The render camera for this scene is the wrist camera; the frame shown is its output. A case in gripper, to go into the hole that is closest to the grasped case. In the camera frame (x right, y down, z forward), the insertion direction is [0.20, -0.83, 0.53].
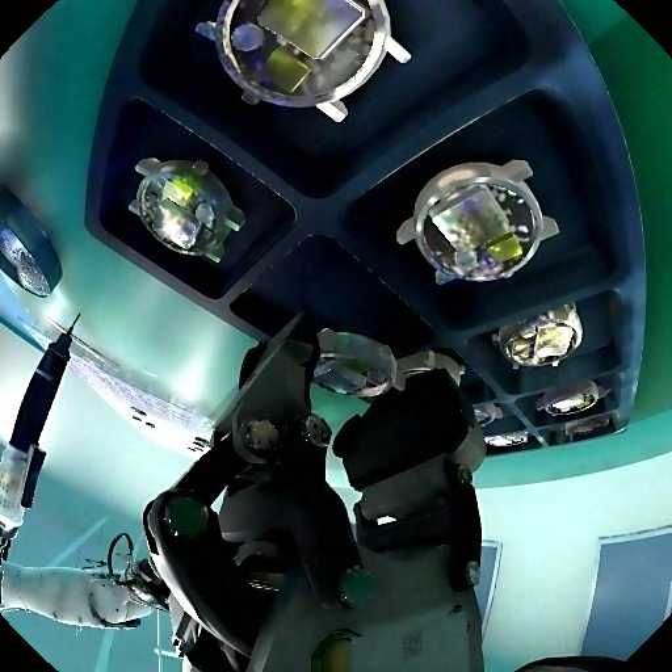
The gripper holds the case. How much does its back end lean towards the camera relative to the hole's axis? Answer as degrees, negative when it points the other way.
0
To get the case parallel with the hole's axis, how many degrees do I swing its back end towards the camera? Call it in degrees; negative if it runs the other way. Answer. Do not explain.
0
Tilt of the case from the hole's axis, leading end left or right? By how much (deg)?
0°
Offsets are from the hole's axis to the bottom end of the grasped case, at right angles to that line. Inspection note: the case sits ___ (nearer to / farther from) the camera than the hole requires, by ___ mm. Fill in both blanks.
Farther from, 9.3 mm
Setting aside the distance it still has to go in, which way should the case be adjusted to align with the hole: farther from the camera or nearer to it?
Nearer
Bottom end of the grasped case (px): (350, 356)
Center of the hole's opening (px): (327, 321)
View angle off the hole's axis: 56°
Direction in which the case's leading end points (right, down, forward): [0.20, -0.82, 0.53]
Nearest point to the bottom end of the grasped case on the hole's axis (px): (323, 337)
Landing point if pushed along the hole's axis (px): (353, 341)
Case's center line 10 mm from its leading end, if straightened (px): (346, 378)
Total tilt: 0°
